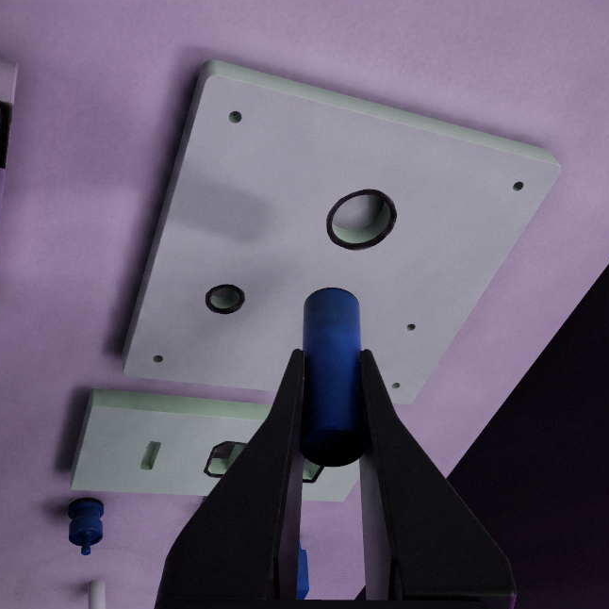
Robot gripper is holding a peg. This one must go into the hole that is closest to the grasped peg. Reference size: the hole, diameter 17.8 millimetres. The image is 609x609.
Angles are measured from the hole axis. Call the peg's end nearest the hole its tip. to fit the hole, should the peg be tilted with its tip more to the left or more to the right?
left
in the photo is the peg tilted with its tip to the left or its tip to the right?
right
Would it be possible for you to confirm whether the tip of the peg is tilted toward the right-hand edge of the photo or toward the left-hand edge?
It is tilted toward the right-hand edge.
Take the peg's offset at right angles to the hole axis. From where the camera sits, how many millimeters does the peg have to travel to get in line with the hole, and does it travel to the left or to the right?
17 mm, to the right
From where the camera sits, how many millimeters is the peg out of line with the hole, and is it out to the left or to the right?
17 mm, to the left
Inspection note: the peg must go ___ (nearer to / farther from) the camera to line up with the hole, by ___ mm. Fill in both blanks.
Nearer to, 4 mm
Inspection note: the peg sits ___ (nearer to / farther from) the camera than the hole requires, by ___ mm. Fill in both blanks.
Farther from, 4 mm
